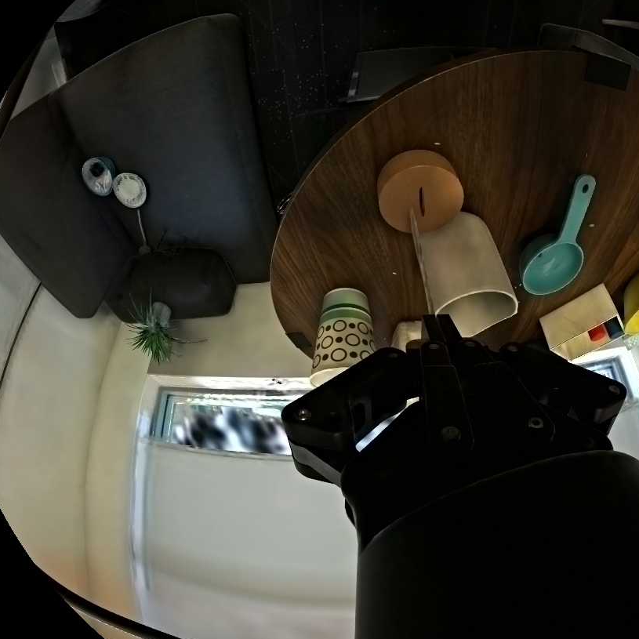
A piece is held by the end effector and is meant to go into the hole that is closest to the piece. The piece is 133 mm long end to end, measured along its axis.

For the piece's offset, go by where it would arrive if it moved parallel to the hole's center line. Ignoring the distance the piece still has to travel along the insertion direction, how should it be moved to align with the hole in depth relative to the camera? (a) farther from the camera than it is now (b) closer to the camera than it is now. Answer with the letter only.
b
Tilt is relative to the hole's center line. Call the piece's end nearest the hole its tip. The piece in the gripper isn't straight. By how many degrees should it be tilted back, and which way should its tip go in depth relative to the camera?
10°, tip toward the camera
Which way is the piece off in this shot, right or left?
It's off to the left.
